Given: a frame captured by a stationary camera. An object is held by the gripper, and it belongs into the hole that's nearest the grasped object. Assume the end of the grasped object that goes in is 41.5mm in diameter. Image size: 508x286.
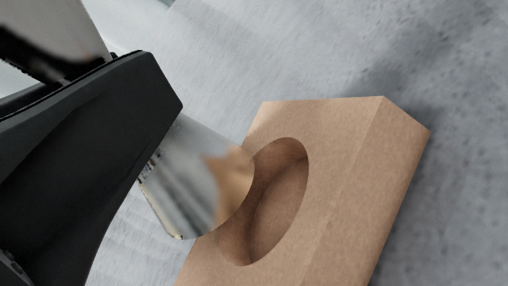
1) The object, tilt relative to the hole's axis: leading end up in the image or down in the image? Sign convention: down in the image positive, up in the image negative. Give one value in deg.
14
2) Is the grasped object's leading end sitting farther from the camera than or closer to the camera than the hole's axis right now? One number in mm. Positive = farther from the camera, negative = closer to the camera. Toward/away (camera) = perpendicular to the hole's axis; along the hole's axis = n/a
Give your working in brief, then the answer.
Leading end at x=206, y=189, hole at x=260, y=198
Gap along the axis ≈ 7.5 mm
Pushed straight in, it lands at x=222, y=198
Its miss has a component of 33.5 px farther from the camera
Scale that way ≈ 1.33 px/mm
Offset = 33.5 / 1.33 = 25.2 mm
Answer: 25.2
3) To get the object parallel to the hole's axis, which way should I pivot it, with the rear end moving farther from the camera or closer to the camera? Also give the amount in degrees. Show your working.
If it were straight, the object would be seen about 67° from end-on
It's seen about 55° from end-on
Its rear end leans 67 - 55 = 12° closer to the camera, so its leading end points farther from the camera
Answer: Farther, 12°
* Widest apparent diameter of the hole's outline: 141 px
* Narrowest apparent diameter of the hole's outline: 69 px
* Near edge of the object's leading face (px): x=236, y=210
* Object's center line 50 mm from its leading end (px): x=110, y=95
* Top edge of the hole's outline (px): x=291, y=137
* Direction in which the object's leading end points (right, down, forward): [0.53, 0.63, 0.58]
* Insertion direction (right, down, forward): [0.78, 0.46, 0.43]
